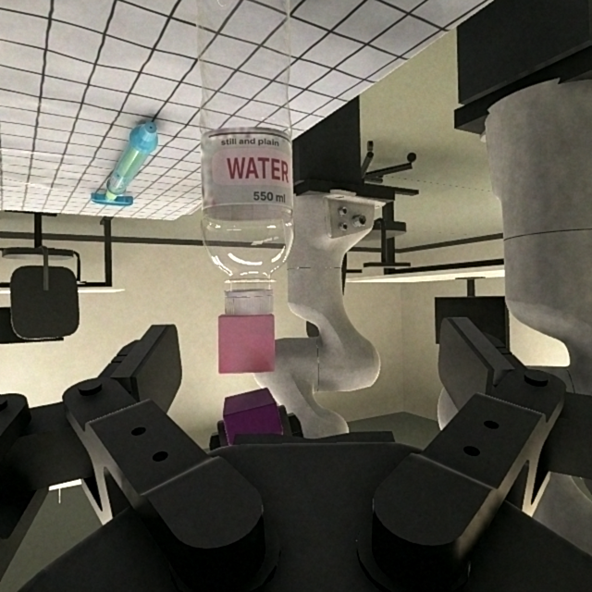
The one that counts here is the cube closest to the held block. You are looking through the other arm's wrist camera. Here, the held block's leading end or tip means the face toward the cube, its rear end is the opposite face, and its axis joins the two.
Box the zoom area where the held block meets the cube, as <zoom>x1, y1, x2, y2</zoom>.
<zoom>180, 350, 300, 470</zoom>
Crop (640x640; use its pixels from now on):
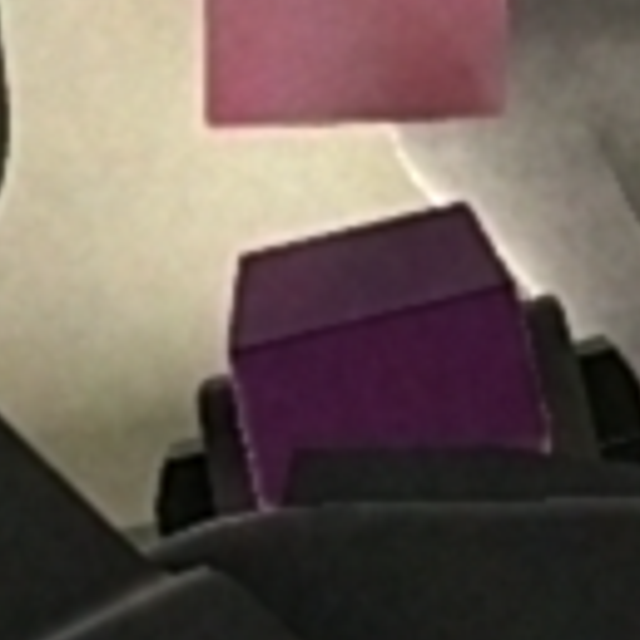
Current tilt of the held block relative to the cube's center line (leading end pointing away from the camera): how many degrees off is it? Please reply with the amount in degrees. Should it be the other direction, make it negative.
2
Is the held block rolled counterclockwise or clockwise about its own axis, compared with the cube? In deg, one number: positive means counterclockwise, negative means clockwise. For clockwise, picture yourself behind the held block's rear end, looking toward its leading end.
-2
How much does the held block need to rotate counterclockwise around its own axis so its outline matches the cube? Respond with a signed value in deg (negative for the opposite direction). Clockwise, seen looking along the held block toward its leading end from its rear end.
2
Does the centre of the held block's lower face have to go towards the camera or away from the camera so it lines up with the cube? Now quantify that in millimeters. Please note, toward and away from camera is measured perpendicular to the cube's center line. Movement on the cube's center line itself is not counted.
Unclear from this view: somewhere between 5 mm towards and 11 mm away. A closer look or another angle would help.
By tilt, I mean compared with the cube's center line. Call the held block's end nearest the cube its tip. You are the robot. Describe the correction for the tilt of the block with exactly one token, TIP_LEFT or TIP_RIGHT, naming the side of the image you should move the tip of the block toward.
TIP_RIGHT
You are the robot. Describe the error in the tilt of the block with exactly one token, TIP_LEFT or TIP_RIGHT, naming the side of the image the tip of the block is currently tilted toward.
TIP_LEFT
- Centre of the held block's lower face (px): [361, 265]
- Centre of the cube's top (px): [355, 103]
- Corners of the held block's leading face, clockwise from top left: [233, 253], [469, 196], [517, 280], [224, 352]
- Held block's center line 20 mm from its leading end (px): [397, 432]
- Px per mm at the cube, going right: 8.6
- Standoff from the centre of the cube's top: 19 mm
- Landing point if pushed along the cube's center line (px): [357, 103]
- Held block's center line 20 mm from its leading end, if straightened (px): [364, 435]
